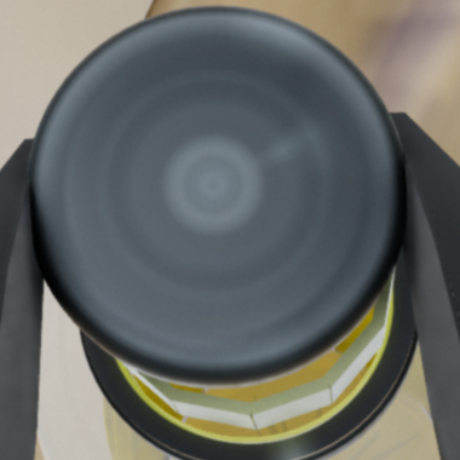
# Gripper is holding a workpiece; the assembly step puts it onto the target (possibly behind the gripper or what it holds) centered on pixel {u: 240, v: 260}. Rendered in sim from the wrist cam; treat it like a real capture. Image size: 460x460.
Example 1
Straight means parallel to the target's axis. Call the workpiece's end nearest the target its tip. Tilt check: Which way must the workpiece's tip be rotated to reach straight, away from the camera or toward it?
The tip must be rotated 10.3° toward the camera.

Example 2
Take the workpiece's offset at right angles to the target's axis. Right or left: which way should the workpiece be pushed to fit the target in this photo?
It should be pushed to the right.

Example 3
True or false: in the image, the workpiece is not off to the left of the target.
False

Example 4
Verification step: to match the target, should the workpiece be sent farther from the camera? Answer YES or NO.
NO

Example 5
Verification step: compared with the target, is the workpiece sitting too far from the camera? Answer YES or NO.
YES
